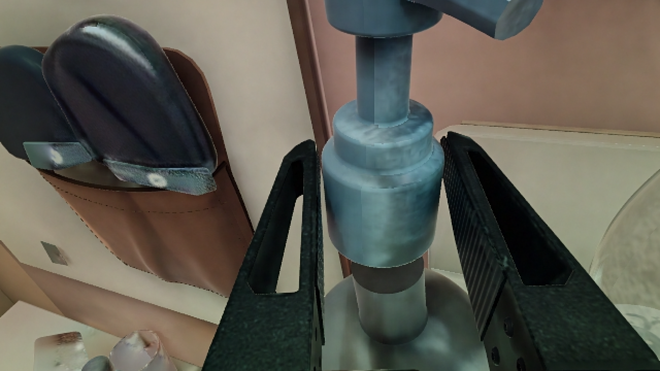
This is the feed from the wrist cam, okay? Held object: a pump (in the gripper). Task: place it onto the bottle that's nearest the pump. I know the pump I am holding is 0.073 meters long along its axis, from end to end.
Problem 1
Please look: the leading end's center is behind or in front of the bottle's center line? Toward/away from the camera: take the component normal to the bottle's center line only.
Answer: in front
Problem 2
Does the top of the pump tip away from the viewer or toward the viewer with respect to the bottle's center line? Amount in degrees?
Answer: toward, 1 degree
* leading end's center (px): (380, 228)
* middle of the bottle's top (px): (387, 264)
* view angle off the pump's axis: 46 degrees
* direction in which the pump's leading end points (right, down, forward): [0.06, 0.78, 0.62]
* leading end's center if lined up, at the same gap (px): (380, 210)
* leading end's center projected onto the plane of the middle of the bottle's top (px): (387, 282)
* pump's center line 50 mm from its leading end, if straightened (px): (360, 56)
